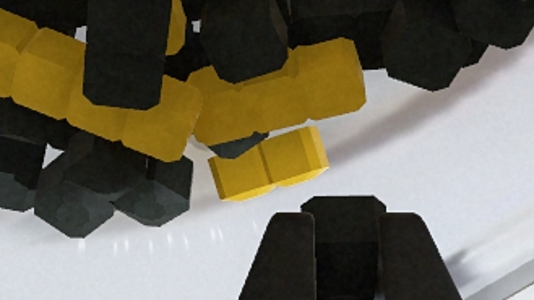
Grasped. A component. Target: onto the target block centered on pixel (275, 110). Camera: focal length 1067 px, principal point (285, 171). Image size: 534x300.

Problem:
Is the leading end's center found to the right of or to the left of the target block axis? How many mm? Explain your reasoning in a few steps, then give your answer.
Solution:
Leading end at (342, 226), target block at (275, 110)
Gap along the axis ≈ 22.1 mm
Pushed straight on, it lands at (330, 92)
Its miss has a component of 56.3 px right
Scale that way ≈ 8.54 px/mm
Offset = 56.3 / 8.54 = 6.6 mm
Answer: 6.6 mm right

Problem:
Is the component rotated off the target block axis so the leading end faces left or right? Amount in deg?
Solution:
2° right

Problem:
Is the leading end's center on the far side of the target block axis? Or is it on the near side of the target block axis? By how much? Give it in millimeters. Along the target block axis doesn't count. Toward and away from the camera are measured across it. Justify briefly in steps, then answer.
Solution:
Leading end at (342, 226), target block at (275, 110)
Gap along the axis ≈ 22.1 mm
Pushed straight on, it lands at (330, 92)
Its miss has a component of 14.2 px to the near side
Scale that way ≈ 6.75 px/mm
Offset = 14.2 / 6.75 = 2.1 mm
Answer: 2.1 mm to the near side

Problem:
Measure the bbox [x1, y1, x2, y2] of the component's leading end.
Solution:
[300, 195, 386, 255]

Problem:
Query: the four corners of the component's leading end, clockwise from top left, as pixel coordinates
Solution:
(300, 195), (386, 195), (382, 254), (300, 255)

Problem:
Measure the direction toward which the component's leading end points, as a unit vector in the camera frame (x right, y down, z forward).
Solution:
[0.00, -0.67, 0.74]

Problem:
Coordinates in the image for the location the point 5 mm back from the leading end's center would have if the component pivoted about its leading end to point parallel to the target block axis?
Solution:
(345, 262)

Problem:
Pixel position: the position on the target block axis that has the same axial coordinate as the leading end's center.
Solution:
(278, 244)
